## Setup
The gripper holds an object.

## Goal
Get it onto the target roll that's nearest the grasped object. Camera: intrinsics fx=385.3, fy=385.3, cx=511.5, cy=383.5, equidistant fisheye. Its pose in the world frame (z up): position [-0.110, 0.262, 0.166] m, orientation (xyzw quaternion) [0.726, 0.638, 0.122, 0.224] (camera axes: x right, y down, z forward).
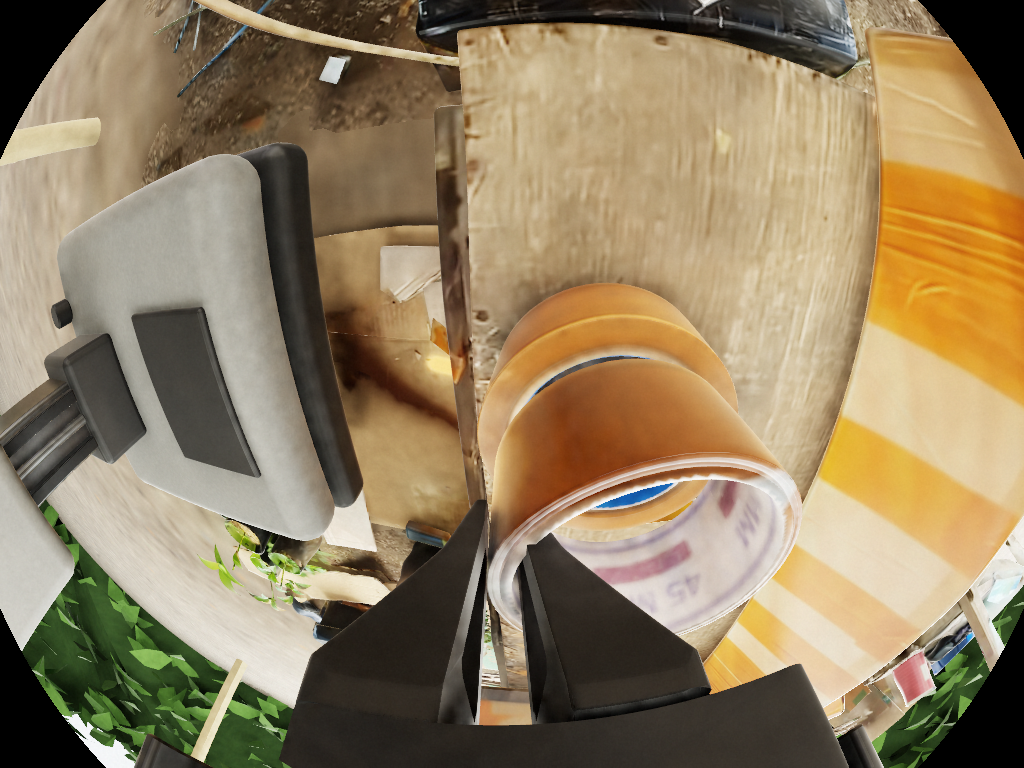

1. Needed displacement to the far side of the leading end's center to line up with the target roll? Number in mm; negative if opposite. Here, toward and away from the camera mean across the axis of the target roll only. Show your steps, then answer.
Leading end at (619, 474), target roll at (611, 445)
Gap along the axis ≈ 18.3 mm
Pushed straight on, it lands at (614, 442)
Its miss has a component of 2.5 px to the near side
Scale that way ≈ 2.0 px/mm
Offset = 2.5 / 2.0 = 1.2 mm
Answer: 1.2
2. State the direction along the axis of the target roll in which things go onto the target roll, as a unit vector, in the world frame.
[0.00, 0.00, -1.00]
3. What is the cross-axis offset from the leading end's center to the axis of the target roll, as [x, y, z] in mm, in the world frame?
[1.4, -1.0, 0.0]
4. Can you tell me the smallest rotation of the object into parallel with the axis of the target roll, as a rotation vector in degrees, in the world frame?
[4, 0, 0]
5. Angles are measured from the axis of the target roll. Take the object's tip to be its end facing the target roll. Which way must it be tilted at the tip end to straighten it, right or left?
right
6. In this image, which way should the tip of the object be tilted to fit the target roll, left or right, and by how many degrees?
Right, 4 degrees
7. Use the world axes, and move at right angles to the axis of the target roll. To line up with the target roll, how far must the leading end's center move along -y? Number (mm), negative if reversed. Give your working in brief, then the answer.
Move right ≈ -1.1 mm, along [-0.13, 0.99, 0.00]
Move to the far side ≈ 1.3 mm, along [0.99, 0.13, 0.00]
y: -1.1 × 0.99 + 1.3 × 0.13 = -0.9 mm
Answer: 0.9
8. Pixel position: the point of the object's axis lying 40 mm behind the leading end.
(643, 566)
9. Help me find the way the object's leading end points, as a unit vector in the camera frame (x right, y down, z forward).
[0.04, -0.47, 0.88]
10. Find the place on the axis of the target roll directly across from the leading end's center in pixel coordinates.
(616, 477)
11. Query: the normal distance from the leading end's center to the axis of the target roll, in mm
1.7 mm
